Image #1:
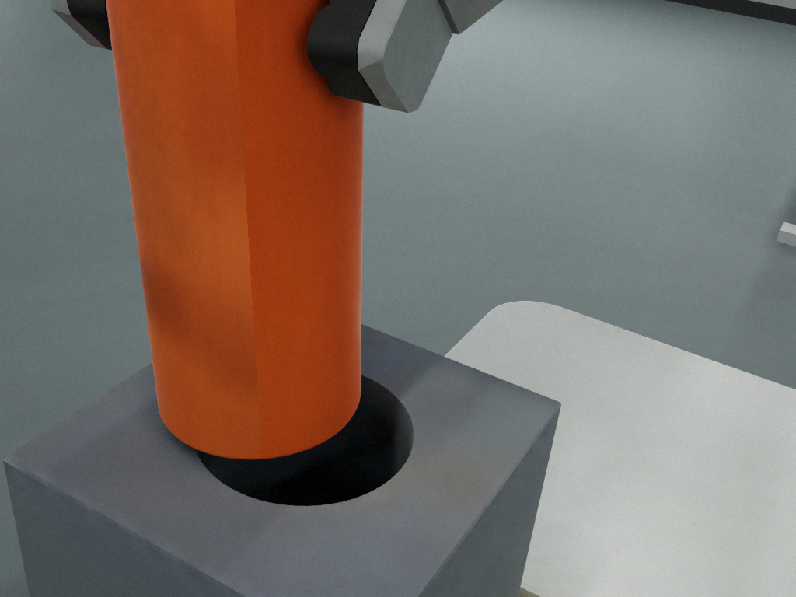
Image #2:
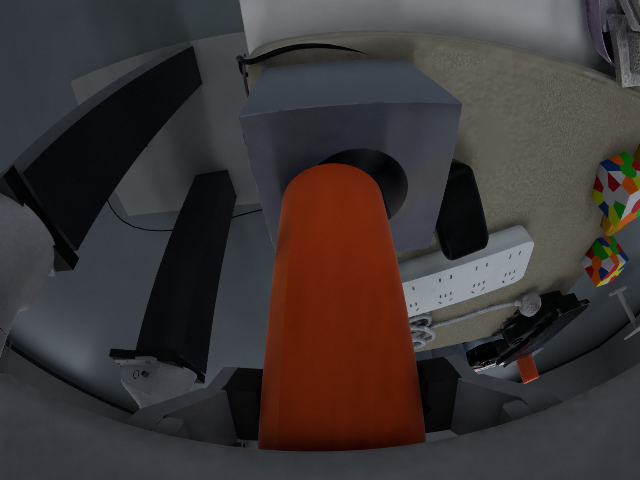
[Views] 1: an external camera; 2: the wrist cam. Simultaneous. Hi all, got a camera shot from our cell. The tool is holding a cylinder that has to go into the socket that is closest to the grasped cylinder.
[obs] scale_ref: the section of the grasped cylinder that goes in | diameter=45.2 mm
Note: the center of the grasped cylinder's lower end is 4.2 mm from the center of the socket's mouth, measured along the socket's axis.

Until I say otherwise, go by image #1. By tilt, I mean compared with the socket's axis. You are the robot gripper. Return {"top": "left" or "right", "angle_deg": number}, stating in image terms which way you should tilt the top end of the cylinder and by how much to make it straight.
{"top": "right", "angle_deg": 3.5}

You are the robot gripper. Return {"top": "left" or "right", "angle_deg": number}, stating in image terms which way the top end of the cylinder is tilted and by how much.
{"top": "left", "angle_deg": 3.5}

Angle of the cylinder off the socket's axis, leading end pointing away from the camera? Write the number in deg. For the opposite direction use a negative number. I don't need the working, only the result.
-1.6

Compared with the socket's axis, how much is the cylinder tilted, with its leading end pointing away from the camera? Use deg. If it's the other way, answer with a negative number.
-1.6

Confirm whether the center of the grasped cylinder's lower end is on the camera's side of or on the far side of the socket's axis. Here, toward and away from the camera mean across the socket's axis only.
Far side

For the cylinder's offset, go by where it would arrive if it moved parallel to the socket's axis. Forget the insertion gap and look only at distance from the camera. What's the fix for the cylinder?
Move it toward the camera.
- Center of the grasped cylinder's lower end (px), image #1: (261, 396)
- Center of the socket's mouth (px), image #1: (305, 428)
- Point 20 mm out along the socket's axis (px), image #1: (308, 355)
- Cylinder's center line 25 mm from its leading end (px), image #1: (255, 300)
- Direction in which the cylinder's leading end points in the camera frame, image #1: [-0.03, 0.87, 0.49]
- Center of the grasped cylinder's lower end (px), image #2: (332, 204)
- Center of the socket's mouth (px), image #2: (356, 194)
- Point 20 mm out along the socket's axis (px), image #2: (364, 224)
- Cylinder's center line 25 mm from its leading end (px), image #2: (334, 246)
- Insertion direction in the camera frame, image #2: [-0.07, -0.72, 0.69]
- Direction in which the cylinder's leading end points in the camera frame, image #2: [0.00, -0.74, 0.68]
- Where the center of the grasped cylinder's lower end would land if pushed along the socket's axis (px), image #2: (331, 198)
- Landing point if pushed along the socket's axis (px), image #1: (260, 411)
